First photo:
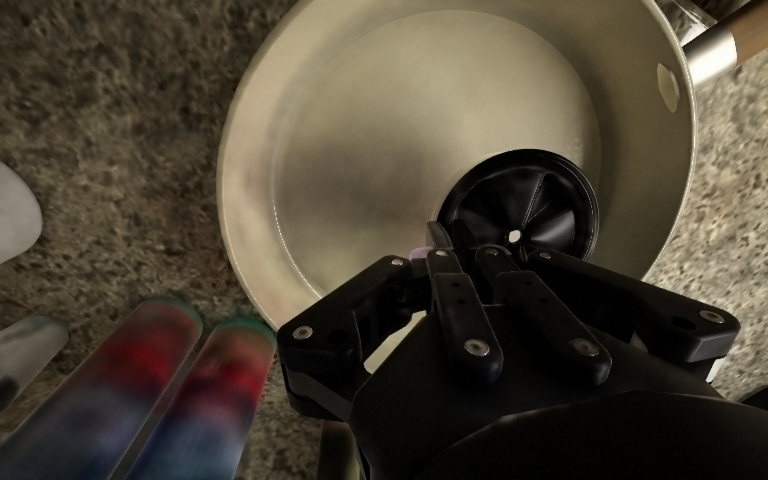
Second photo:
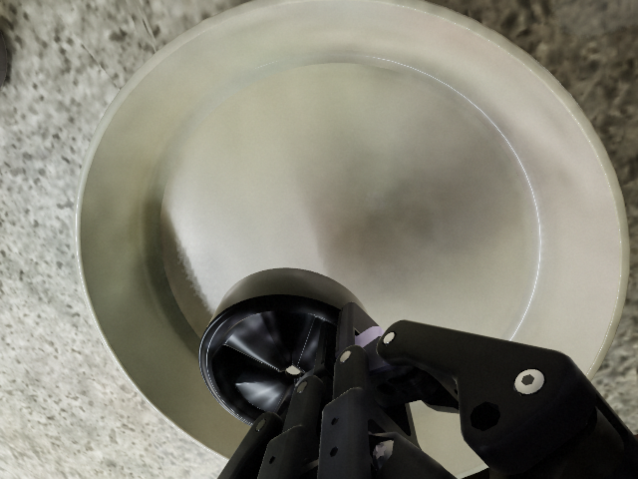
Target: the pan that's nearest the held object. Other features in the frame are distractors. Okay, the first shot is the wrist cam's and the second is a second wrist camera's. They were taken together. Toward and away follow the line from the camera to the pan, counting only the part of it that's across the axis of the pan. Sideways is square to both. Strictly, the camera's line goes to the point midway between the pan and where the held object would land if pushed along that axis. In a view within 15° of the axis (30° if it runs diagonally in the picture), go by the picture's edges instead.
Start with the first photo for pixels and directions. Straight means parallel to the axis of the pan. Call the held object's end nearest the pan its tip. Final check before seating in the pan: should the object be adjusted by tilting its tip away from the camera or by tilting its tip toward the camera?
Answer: It should be adjusted by tilting its tip 4° toward the camera.
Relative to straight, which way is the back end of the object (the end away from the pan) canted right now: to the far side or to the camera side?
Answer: Camera side
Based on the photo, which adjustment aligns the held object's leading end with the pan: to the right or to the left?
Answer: left
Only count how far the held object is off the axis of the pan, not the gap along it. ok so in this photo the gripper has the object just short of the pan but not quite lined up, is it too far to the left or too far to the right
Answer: too far to the right
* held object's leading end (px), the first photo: (499, 225)
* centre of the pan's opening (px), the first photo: (459, 229)
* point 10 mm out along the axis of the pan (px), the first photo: (463, 236)
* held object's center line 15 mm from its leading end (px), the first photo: (509, 234)
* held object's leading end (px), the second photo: (294, 336)
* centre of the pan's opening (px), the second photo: (323, 305)
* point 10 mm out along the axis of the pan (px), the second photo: (320, 316)
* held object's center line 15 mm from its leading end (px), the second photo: (290, 355)
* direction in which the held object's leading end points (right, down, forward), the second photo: [0.07, -0.39, 0.92]
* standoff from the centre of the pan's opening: 4 mm
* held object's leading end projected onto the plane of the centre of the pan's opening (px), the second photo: (295, 332)
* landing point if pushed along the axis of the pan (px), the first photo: (497, 223)
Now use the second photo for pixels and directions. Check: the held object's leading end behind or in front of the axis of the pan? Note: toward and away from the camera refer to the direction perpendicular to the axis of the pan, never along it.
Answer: behind
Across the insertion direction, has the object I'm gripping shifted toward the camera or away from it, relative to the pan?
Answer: It has shifted away from the camera.
